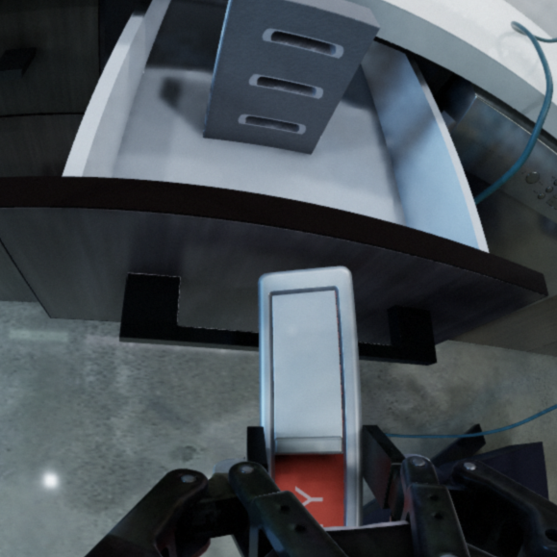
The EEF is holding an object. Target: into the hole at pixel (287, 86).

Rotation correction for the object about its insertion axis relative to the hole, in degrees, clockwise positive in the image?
+28

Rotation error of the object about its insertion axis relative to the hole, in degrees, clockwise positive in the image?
-28

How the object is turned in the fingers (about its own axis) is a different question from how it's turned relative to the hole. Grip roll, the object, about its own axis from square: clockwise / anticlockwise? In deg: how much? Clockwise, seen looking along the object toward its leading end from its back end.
anticlockwise, 17°

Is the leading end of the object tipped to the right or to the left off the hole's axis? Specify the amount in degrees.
0°

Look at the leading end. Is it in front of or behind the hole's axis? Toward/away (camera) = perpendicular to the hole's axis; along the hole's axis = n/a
in front

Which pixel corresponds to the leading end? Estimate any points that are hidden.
(303, 269)

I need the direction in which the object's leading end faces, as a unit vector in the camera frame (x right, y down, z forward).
[0.00, -0.98, 0.20]

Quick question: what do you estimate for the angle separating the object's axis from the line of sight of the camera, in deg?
64°

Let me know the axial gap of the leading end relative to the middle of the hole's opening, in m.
0.1873 m
